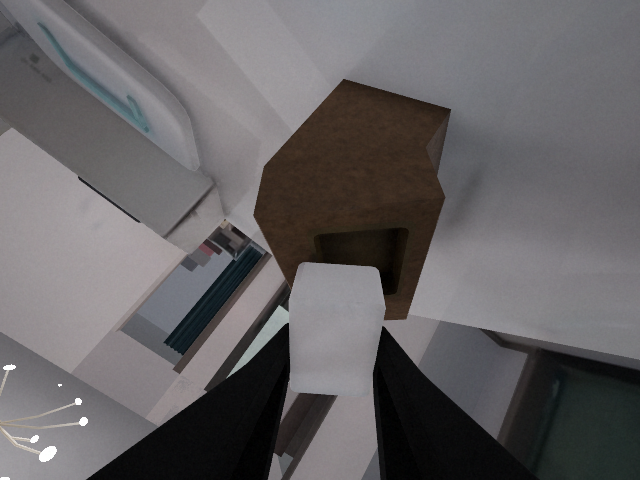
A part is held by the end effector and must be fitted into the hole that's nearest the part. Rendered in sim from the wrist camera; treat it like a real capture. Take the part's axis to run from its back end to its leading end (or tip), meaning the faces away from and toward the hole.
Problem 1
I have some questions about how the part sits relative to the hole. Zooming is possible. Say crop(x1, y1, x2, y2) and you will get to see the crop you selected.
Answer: crop(200, 180, 440, 420)
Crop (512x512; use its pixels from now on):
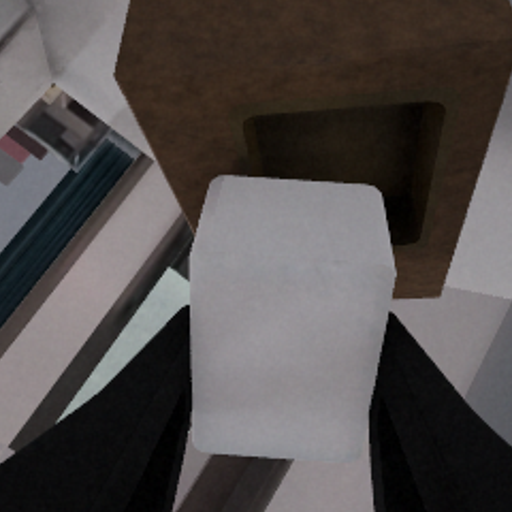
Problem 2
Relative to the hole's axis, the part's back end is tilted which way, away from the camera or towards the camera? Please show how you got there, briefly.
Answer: If it were straight, the part would be seen about 68° from end-on
It's seen about 44° from end-on
Its back end leans 68 - 44 = 24° towards the camera, so its leading end points away from the camera
So: towards
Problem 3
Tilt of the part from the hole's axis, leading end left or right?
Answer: right
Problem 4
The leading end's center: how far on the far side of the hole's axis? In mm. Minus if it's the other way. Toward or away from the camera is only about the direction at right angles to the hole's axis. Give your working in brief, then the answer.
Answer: Leading end at [285, 281], hole at [341, 192]
Gap along the axis ≈ 14.3 mm
Pushed straight in, it lands at [284, 220]
Its miss has a component of 24.9 px away from the camera
Scale that way ≈ 2.25 px/mm
Offset = 24.9 / 2.25 = 11.1 mm
So: 11.1
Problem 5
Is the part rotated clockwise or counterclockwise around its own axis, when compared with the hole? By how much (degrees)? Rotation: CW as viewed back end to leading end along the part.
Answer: clockwise, 8°
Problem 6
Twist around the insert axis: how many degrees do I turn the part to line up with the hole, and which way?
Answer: 8°, counterclockwise
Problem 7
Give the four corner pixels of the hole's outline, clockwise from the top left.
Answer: [232, 117], [448, 99], [418, 246], [271, 253]
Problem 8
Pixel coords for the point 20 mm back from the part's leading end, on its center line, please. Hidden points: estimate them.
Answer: [281, 361]
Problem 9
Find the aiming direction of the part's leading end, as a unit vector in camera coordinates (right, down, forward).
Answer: [0.09, -0.49, 0.87]
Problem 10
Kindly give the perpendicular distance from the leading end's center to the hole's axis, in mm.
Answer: 16.8 mm
